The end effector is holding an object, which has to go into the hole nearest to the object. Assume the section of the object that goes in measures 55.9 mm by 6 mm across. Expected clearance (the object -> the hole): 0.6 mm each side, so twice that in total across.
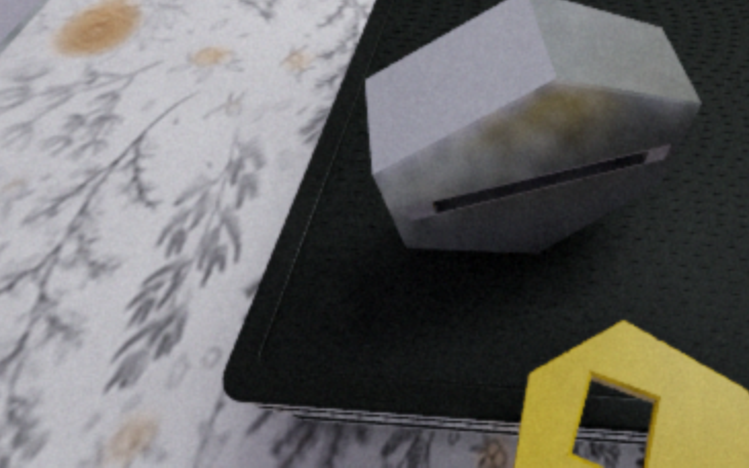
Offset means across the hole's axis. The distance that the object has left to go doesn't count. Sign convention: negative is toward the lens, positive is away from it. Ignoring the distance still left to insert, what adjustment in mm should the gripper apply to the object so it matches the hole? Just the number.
-18.6
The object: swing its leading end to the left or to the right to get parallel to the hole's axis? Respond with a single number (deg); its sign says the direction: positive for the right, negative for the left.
11
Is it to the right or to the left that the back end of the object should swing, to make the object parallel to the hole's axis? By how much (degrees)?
left, 11°
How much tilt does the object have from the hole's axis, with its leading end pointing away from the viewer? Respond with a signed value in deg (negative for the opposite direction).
3
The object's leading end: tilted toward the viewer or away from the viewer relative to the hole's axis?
away
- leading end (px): [577, 348]
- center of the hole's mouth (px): [545, 181]
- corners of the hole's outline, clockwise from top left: [431, 202], [649, 150], [644, 162], [435, 213]
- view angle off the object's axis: 79°
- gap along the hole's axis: 36.5 mm
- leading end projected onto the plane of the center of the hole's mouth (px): [539, 210]
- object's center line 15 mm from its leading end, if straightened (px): [596, 419]
